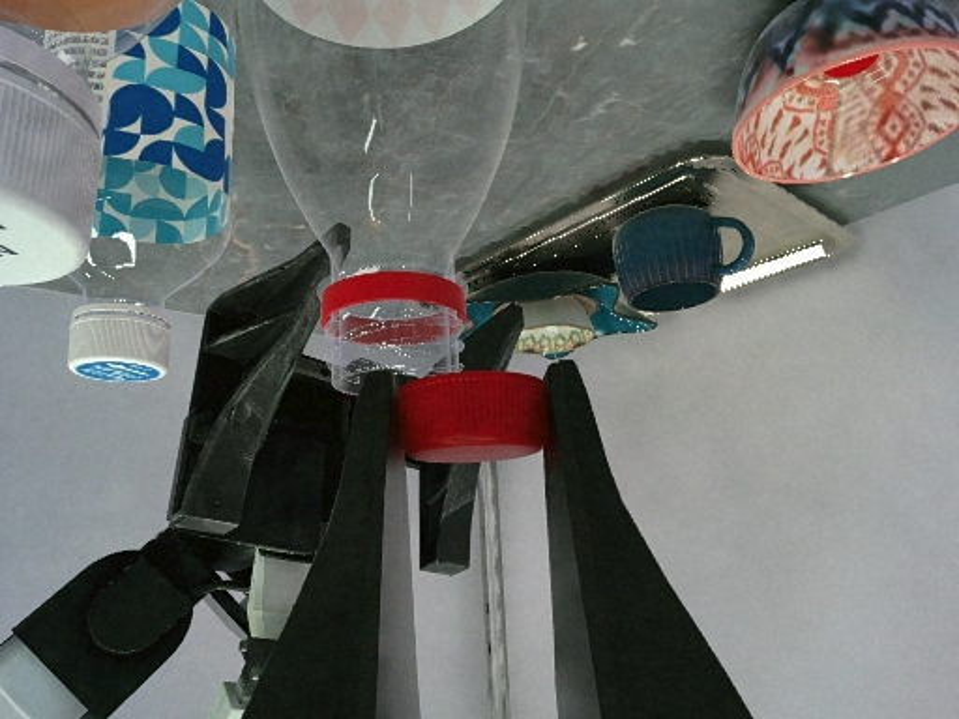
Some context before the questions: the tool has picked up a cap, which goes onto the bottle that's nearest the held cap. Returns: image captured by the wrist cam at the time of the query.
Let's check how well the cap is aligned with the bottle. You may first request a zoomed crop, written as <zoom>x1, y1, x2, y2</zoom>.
<zoom>240, 210, 640, 610</zoom>
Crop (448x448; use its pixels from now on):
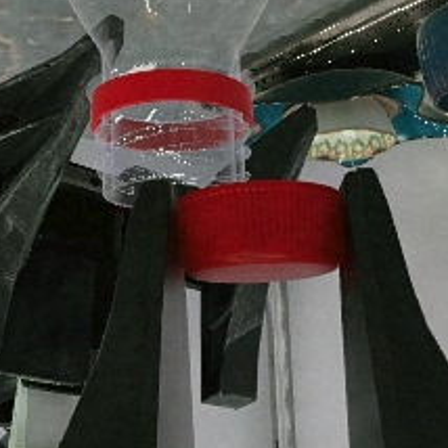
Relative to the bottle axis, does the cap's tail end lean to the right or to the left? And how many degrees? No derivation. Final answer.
Left, 1°
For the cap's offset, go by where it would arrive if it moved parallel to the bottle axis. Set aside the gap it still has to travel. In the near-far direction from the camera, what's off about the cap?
It's too far from the camera.
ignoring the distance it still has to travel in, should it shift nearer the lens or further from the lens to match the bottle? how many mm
nearer the lens, 2.8 mm
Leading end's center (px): x=259, y=200
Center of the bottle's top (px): x=174, y=194
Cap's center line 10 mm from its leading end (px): x=262, y=257
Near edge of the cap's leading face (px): x=263, y=179
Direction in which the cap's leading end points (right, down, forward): [-0.05, -0.96, 0.27]
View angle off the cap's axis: 77°
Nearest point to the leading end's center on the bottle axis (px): x=175, y=200
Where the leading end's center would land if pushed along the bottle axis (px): x=259, y=194
